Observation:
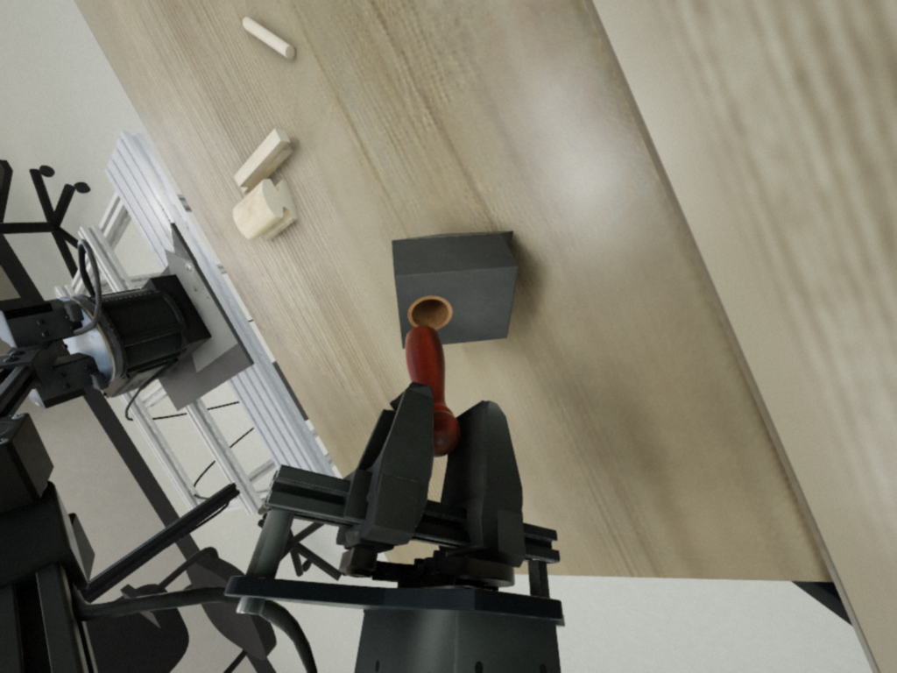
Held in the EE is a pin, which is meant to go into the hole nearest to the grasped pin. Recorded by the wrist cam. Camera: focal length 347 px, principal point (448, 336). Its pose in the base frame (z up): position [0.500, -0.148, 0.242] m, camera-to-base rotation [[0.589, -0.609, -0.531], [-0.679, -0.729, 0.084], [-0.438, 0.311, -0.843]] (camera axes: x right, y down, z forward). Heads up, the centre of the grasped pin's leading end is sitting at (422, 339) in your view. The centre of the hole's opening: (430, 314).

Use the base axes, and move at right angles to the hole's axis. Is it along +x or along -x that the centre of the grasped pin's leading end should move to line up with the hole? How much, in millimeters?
4.2 mm +x
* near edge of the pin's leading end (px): (419, 324)
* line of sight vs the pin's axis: 34 deg
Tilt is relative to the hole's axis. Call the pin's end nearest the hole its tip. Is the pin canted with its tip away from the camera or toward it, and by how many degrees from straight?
Tip away from the camera, 9°
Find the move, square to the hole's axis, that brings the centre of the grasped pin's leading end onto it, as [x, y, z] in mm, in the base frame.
[4.2, -3.5, -3.4]
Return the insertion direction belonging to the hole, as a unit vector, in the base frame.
[-0.06, 0.66, -0.75]
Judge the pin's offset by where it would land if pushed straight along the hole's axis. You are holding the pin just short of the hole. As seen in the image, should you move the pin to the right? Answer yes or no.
Yes
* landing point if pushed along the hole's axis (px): (419, 315)
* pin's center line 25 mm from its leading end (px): (426, 368)
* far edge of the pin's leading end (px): (424, 352)
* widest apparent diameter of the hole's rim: 37 px
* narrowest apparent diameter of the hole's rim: 29 px
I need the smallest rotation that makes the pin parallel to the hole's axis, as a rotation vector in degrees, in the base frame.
[6, -5, -5]
